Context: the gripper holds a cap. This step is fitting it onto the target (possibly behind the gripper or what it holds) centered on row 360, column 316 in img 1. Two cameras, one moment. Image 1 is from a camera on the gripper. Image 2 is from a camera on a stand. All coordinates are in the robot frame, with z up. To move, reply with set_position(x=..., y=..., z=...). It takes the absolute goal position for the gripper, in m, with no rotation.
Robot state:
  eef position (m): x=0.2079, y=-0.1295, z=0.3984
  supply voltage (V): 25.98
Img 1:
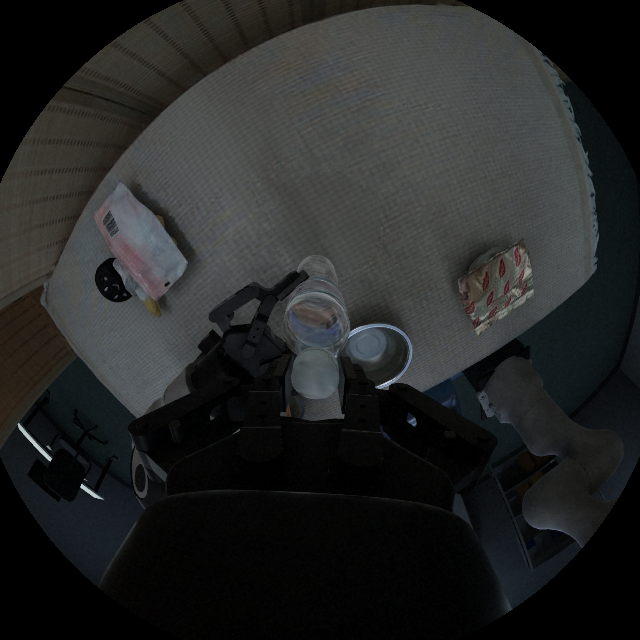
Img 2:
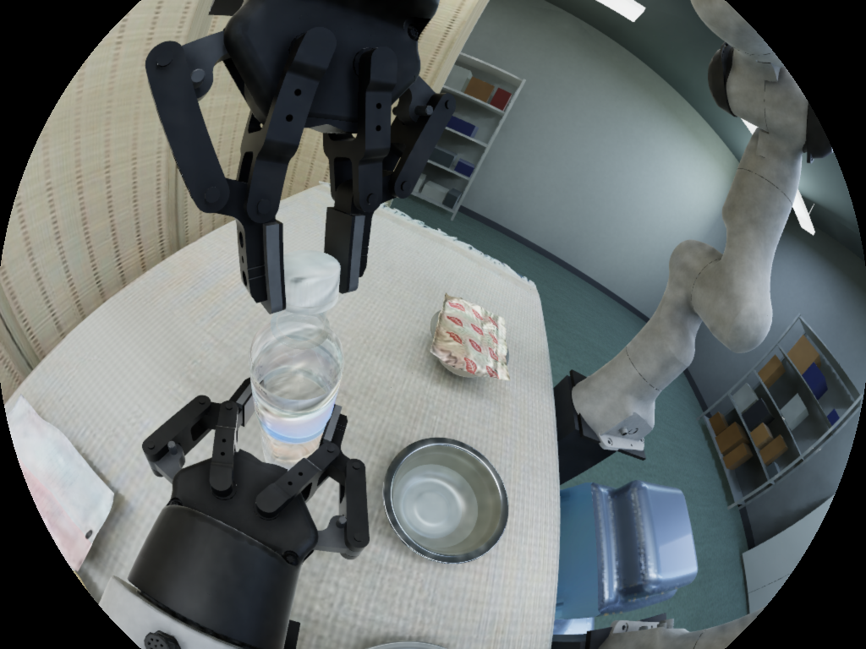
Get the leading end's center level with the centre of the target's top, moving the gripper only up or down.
set_position(x=0.2079, y=-0.1295, z=0.3932)
